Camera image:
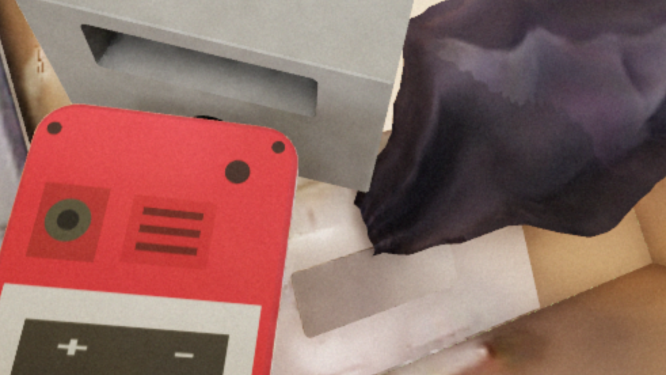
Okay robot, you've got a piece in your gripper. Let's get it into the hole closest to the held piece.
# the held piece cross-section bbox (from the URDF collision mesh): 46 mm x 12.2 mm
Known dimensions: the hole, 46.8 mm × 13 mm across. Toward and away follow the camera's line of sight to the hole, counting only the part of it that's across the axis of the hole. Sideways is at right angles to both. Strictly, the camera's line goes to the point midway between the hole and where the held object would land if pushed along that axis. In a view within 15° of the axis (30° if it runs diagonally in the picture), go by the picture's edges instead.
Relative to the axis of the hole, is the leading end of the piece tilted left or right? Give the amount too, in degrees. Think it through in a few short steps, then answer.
Leading end at (182, 124)
30 mm back along its center line: (148, 285)
If it were straight, that would be at (111, 271)
The difference has a component of 40.9 px right
At about 6.23 px/mm, that's 40.9 / 6.23 = 6.6 mm
Its rear end leans asin(6.6 / 30) = 13° that way, so its leading end points left
Answer: Left, 13°
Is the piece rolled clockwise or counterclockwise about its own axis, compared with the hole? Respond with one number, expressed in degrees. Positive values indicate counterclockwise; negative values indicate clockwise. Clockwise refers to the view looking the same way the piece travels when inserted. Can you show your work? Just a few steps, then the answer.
Across its leading end, its midline runs from (70, 110) to (288, 137)
Matched to the hole, that would run from (72, 112) to (288, 135)
So it's rolled about 3° clockwise
Answer: -3
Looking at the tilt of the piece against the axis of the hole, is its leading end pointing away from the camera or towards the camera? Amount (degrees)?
Towards, 11°
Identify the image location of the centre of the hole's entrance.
(203, 72)
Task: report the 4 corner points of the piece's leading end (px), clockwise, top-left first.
(58, 98), (288, 127), (288, 146), (81, 121)
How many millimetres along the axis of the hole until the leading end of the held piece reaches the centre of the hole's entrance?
11.7 mm
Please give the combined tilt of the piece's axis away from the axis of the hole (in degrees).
17°
